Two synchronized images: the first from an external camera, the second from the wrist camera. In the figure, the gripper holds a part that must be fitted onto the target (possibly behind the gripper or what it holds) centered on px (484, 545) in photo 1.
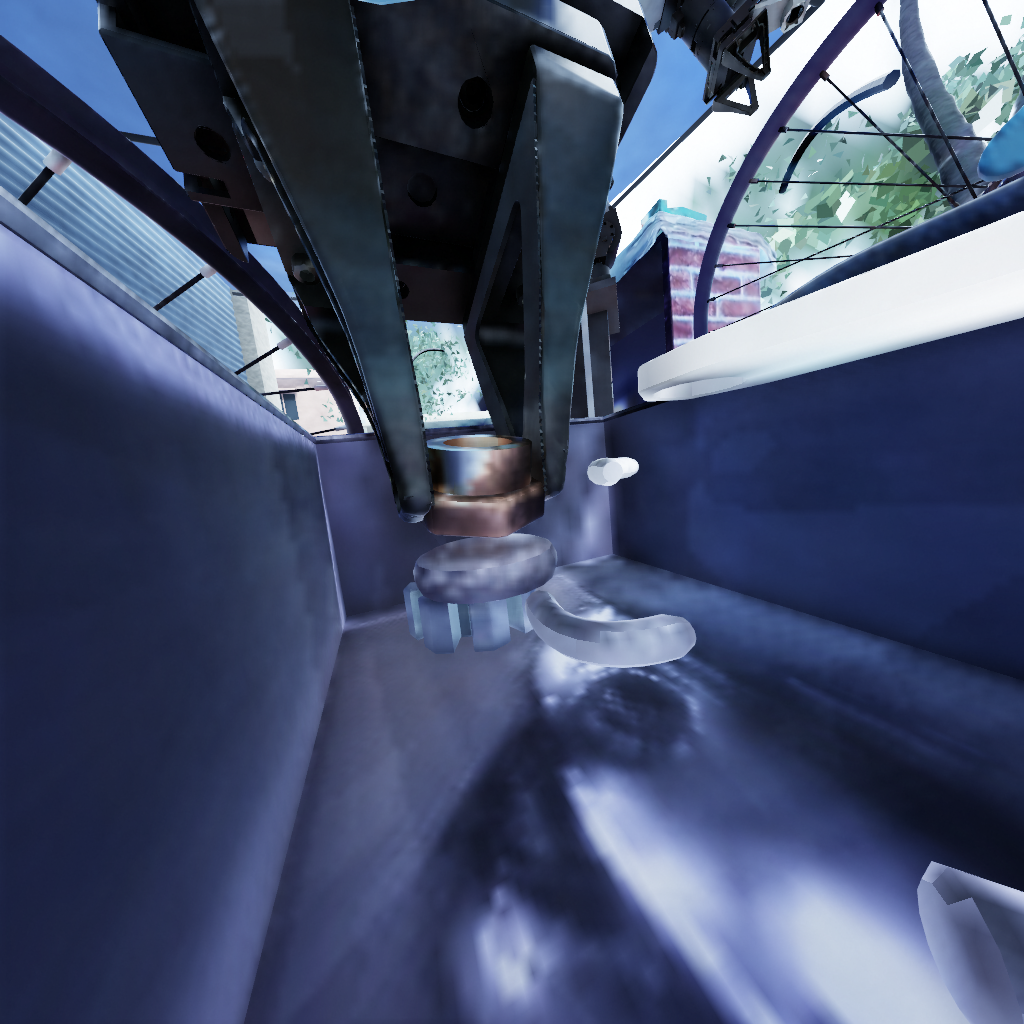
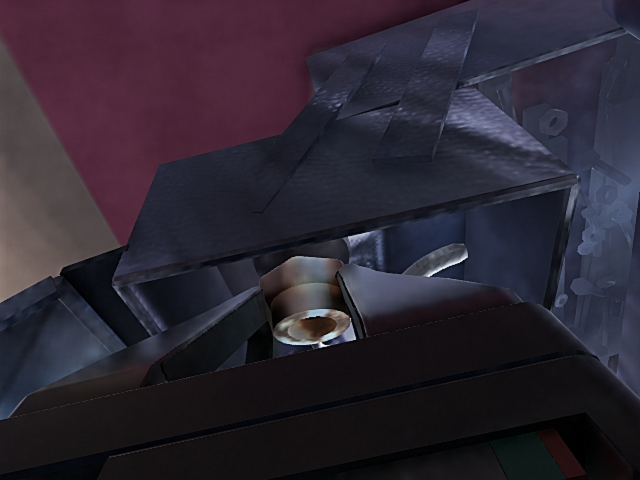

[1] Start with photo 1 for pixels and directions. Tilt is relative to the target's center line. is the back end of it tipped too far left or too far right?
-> right
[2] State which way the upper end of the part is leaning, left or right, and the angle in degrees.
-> Right, 4 degrees
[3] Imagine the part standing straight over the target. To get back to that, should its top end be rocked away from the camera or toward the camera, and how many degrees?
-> Away from the camera, 14 degrees.
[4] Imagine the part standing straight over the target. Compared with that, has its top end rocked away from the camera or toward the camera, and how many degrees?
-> Toward the camera, 14 degrees.
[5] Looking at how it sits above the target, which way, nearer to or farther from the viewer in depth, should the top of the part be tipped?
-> Away from the viewer
